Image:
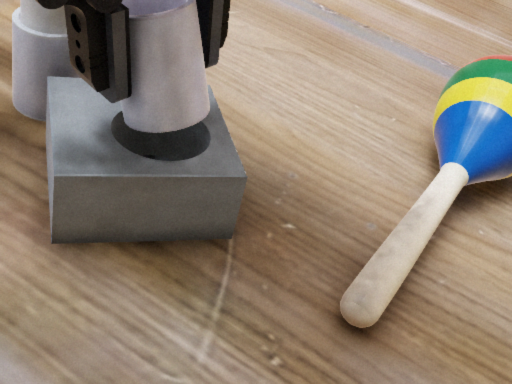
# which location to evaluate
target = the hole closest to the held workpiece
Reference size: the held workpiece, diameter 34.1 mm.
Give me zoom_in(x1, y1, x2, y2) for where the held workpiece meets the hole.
zoom_in(30, 0, 320, 290)
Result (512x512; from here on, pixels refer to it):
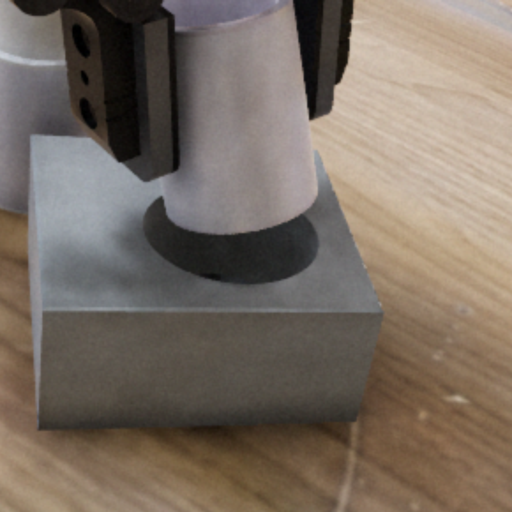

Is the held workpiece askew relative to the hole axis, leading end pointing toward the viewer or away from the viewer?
Toward

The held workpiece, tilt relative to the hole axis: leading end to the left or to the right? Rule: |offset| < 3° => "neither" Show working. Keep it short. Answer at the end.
Leading end at [242, 201]
30 mm back along its center line: [220, 70]
If it were straight, that would be at [261, 79]
The difference has a component of 42.2 px to the left
At about 4.86 px/mm, that's 42.2 / 4.86 = 8.7 mm
Its upper end leans asin(8.7 / 30) = 17° that way, so its leading end points to the right
Answer: Right

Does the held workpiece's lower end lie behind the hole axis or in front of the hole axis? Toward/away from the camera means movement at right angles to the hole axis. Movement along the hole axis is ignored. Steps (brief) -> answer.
Leading end at [242, 201], hole at [232, 231]
Gap along the axis ≈ 7.2 mm
Pushed straight in, it lands at [238, 227]
Its miss has a component of 4.4 px away from the viewer
Scale that way ≈ 2.43 px/mm
Offset = 4.4 / 2.43 = 1.8 mm
Answer: Behind
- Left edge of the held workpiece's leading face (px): [167, 208]
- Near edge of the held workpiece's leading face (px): [234, 234]
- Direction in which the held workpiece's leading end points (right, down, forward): [0.09, 0.85, 0.52]
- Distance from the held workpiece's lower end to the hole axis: 2.2 mm
